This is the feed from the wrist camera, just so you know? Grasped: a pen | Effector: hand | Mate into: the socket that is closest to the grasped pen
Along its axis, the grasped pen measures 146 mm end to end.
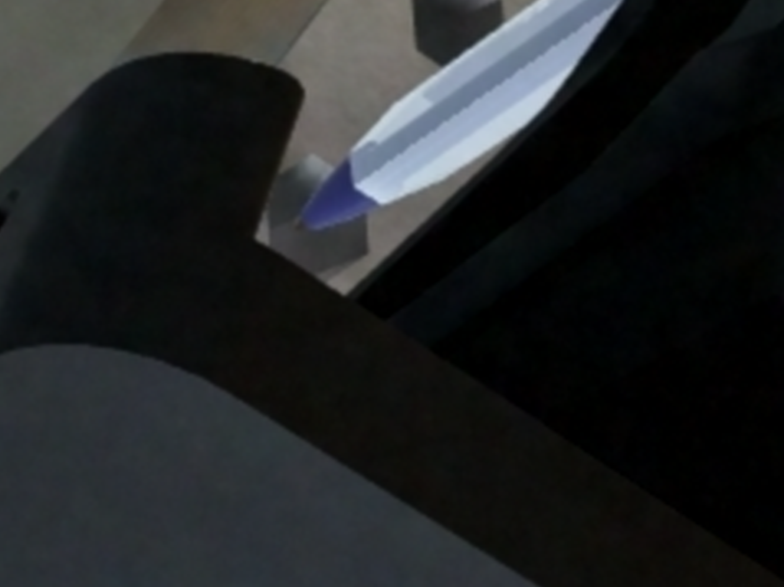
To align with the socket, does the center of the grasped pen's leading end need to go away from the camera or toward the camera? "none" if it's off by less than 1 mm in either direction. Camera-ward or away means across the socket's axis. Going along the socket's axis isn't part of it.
away
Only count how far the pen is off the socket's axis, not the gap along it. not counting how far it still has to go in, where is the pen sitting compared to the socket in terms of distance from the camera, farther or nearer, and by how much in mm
nearer, 2.2 mm
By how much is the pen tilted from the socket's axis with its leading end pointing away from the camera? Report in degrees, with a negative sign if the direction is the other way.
-3
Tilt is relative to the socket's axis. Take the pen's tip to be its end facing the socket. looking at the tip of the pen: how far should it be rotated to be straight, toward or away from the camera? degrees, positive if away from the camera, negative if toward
+3°
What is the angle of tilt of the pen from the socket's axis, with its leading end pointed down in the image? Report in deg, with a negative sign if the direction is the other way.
7
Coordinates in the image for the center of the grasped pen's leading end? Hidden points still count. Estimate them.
(298, 226)
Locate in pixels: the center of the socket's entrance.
(317, 218)
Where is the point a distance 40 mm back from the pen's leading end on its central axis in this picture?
(563, 42)
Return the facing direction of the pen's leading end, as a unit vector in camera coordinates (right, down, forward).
[-0.53, 0.35, 0.77]
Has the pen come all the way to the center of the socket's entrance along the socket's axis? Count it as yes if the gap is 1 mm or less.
yes
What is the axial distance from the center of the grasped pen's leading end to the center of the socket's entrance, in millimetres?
0.2 mm
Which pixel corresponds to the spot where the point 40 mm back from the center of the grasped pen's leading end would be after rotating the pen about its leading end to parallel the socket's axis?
(570, 109)
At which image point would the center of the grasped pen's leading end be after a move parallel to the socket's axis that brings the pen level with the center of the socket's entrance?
(297, 227)
